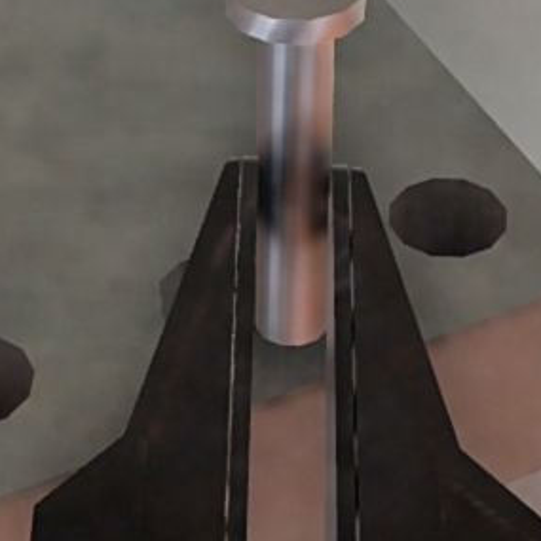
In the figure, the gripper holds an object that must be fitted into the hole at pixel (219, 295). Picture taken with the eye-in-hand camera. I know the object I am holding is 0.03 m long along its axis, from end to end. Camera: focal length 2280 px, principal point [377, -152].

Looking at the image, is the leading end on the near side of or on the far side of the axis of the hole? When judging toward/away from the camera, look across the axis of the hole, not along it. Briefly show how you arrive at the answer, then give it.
Leading end at [292, 321], hole at [219, 295]
Gap along the axis ≈ 2.4 mm
Pushed straight in, it lands at [292, 345]
Its miss has a component of 52.2 px to the near side
Scale that way ≈ 9.11 px/mm
Offset = 52.2 / 9.11 = 5.7 mm
=> Near side

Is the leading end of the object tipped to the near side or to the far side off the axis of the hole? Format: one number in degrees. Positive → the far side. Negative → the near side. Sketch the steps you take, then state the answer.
If it were straight, the object would be seen about 46° from end-on
It's seen about 50° from end-on
Its back end leans 50 - 46 = 4° to the far side, so its leading end points to the near side
=> -4

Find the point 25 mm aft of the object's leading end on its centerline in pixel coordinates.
[295, 43]

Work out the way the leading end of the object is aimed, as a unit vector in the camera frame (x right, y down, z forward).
[-0.03, 0.88, 0.47]

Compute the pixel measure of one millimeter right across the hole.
12.8
